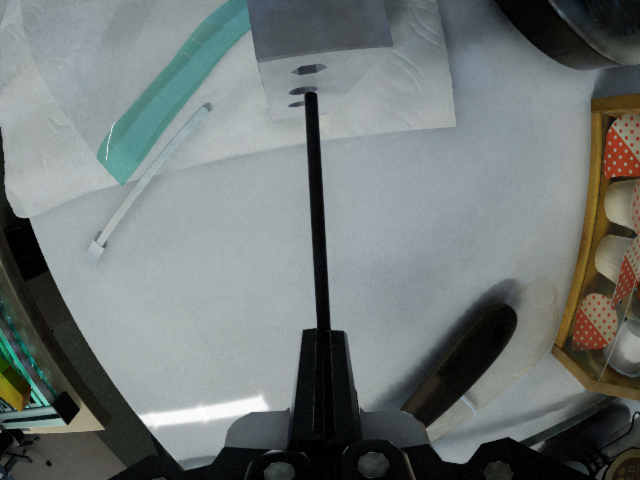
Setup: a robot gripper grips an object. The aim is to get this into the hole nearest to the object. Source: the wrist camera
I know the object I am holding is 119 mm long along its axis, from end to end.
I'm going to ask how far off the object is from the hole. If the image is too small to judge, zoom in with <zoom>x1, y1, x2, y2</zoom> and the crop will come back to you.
<zoom>230, 70, 410, 250</zoom>
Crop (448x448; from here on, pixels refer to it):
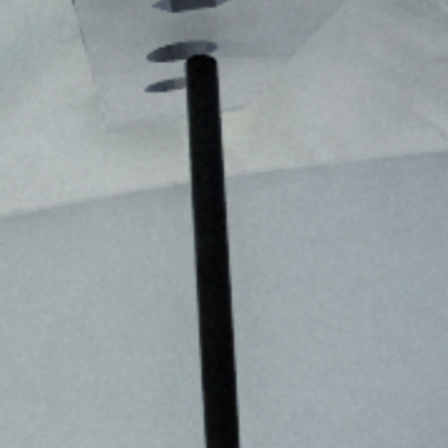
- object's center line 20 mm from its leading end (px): (211, 239)
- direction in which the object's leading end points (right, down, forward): [-0.06, -1.00, -0.02]
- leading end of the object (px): (201, 63)
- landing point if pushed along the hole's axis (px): (198, 49)
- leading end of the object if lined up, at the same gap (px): (185, 66)
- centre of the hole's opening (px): (182, 51)

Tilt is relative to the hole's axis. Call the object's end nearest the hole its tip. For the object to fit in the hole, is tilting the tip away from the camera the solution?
No
